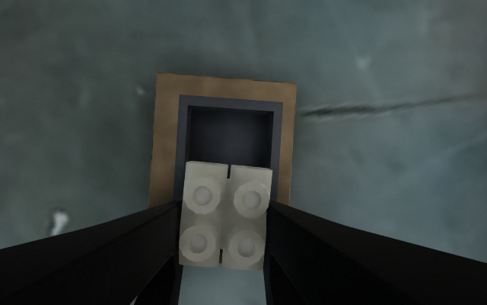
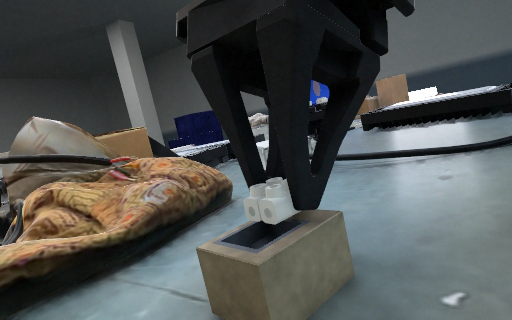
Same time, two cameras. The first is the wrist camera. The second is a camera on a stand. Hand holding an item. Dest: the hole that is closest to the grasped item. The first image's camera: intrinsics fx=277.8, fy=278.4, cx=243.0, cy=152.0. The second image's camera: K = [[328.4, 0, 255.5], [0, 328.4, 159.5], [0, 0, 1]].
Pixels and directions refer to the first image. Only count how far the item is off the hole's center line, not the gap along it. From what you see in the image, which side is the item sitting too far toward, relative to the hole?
The left
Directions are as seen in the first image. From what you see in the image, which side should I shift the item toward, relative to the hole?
The right
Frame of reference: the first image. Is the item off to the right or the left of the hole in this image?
The left
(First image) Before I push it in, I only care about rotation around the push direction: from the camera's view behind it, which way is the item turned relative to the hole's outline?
Clockwise
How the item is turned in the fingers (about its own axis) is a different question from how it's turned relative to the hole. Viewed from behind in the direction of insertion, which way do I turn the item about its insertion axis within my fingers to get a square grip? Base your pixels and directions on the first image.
Anticlockwise
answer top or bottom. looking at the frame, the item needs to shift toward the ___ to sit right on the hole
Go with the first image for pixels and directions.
top
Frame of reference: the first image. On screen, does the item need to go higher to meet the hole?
Yes
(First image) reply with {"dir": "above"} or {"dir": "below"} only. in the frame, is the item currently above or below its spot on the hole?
{"dir": "below"}
